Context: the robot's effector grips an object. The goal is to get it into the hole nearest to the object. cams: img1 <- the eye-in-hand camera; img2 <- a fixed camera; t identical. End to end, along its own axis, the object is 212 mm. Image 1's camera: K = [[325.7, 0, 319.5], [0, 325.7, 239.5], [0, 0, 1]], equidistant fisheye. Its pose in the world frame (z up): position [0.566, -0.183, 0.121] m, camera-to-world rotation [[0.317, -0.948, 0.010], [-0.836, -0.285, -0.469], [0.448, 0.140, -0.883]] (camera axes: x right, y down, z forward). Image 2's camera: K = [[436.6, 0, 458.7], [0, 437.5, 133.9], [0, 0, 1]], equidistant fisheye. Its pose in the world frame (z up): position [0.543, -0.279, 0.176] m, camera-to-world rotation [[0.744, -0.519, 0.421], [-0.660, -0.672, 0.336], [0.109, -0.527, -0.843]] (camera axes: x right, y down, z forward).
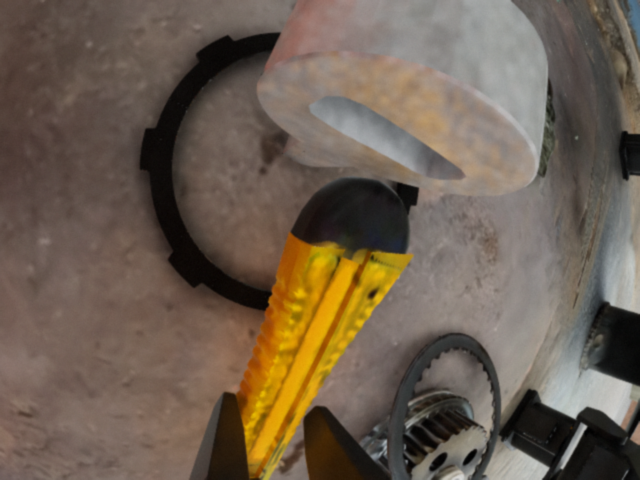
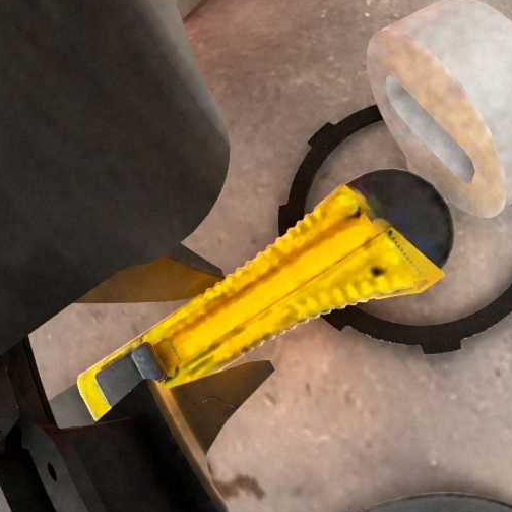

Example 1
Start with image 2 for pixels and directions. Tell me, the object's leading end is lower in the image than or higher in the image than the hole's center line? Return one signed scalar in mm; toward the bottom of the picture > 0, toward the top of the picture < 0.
20

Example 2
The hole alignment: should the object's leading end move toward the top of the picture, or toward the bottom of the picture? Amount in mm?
20 mm up

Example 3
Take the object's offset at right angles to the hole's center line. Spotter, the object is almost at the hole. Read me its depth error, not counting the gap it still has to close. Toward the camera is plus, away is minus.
-14 mm

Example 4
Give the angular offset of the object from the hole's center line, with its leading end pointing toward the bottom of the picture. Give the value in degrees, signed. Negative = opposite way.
2.2

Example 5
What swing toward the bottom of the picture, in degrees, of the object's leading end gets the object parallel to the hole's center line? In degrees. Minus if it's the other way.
-2.2

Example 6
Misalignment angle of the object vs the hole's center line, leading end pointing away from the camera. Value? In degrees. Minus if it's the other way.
-5.4

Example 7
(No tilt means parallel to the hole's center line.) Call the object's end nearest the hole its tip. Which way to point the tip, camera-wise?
Away from the camera.

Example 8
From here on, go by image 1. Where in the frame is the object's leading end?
(381, 184)

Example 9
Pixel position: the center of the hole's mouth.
(392, 144)

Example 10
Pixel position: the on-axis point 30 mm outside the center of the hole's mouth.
(354, 265)

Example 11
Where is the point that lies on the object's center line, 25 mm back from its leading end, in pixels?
(349, 258)

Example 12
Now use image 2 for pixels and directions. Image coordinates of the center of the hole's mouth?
(427, 130)

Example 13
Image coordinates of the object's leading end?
(441, 196)

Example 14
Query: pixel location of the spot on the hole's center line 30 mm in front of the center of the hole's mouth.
(348, 183)

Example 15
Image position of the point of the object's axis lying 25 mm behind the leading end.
(380, 238)

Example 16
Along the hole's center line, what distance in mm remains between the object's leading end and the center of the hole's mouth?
4 mm

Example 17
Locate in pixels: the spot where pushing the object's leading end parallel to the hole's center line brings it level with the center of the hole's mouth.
(451, 189)

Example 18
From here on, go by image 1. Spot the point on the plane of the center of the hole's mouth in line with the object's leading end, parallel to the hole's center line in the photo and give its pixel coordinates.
(385, 170)
